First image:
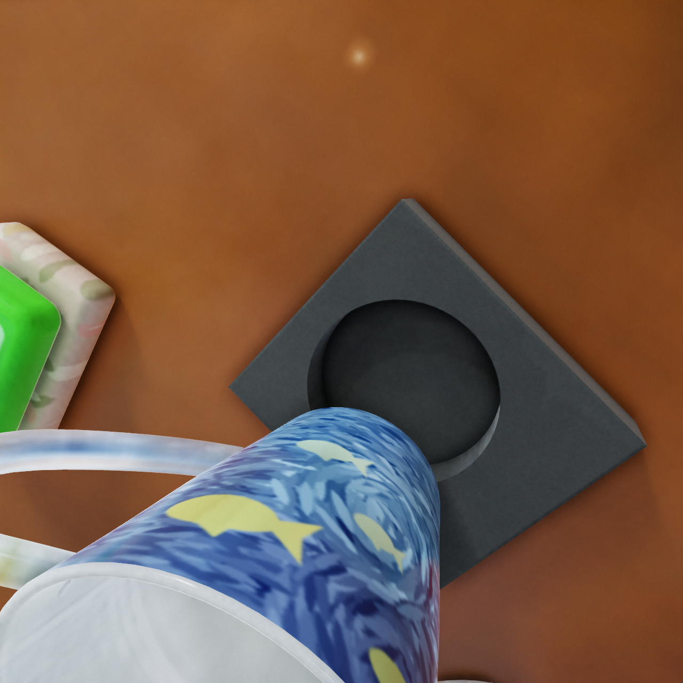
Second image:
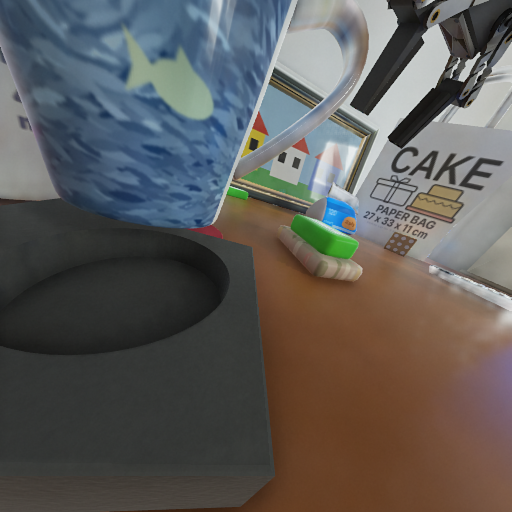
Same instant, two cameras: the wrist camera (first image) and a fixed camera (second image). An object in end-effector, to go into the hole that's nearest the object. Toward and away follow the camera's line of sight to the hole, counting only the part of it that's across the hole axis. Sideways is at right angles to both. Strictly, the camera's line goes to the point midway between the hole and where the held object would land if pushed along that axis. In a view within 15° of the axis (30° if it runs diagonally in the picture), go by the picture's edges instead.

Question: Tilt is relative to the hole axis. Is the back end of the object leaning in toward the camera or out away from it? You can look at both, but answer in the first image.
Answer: away
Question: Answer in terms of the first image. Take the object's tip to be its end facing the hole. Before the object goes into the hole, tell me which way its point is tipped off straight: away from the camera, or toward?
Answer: Toward
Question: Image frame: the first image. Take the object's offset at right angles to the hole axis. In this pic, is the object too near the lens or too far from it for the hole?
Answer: Too far
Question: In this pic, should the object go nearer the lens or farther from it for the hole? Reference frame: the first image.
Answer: Nearer
